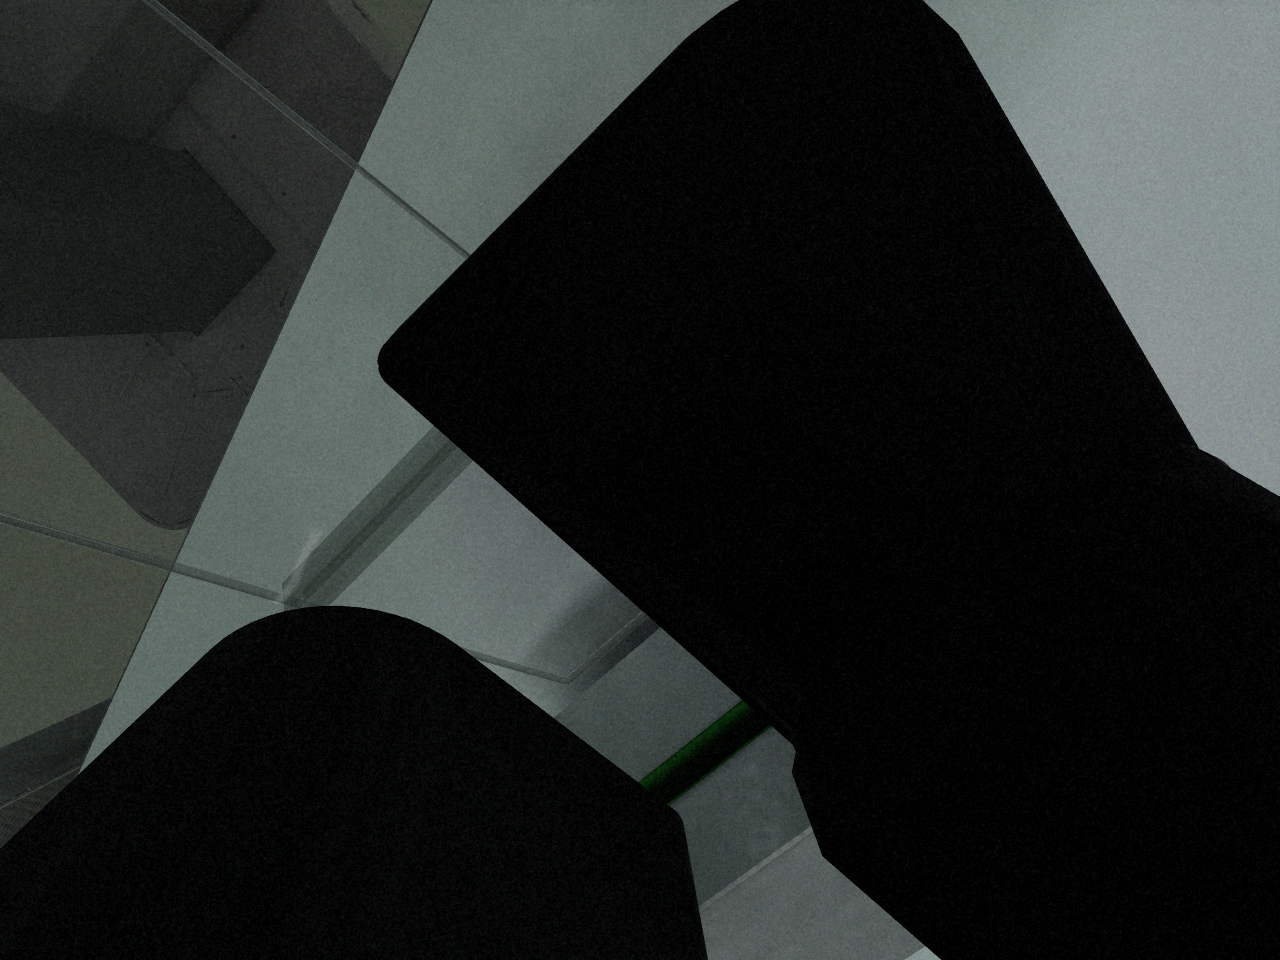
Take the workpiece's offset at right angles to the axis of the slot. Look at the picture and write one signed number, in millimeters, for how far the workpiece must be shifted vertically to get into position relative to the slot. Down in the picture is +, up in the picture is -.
+30.7 mm
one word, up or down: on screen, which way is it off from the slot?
up
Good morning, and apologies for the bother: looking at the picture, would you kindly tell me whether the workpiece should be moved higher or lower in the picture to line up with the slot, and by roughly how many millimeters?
Lower, by 30.7 mm
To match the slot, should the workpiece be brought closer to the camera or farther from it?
Farther
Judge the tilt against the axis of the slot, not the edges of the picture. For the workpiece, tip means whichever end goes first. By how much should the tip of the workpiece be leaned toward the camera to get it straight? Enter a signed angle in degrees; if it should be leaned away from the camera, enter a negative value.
16°
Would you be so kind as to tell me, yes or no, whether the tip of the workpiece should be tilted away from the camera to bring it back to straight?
No
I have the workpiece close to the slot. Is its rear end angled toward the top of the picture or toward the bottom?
Bottom
